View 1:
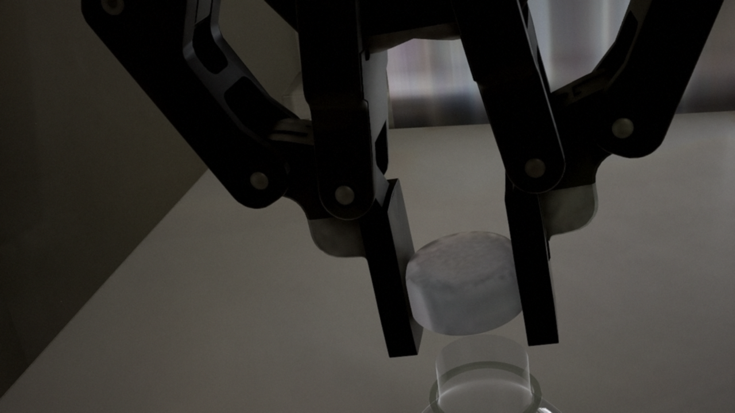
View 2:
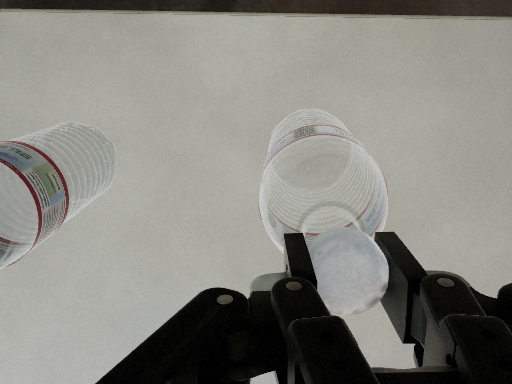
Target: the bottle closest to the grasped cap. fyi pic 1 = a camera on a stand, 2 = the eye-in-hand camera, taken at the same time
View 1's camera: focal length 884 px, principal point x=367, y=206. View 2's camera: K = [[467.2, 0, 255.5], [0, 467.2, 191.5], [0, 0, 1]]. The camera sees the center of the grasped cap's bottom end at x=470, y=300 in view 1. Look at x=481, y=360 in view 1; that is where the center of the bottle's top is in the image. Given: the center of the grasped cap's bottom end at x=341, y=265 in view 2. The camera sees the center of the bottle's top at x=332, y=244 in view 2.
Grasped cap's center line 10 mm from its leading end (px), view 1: x=462, y=264
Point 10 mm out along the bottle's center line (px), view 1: x=478, y=325
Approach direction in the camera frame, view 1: [0.13, 0.90, 0.41]
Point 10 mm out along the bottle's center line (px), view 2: x=335, y=254
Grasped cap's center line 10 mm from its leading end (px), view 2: x=347, y=277
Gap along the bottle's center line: 16 mm
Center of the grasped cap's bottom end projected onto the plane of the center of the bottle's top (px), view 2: x=336, y=248
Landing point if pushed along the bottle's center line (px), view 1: x=475, y=356
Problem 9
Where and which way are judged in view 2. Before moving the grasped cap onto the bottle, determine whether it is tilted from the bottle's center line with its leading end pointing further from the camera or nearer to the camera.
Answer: Further
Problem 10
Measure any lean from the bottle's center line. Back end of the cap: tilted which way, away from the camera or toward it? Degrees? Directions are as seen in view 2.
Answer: Toward the camera, 2°
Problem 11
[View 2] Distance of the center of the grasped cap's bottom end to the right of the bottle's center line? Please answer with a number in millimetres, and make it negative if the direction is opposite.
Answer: 1
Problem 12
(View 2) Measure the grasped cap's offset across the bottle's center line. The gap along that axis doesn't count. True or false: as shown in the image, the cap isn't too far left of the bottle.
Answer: True
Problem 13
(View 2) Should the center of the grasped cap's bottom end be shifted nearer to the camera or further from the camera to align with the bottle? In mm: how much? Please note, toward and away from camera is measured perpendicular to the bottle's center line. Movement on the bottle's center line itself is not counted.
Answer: 2 mm nearer
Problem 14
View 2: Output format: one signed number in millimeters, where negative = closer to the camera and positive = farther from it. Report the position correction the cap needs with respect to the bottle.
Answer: -2
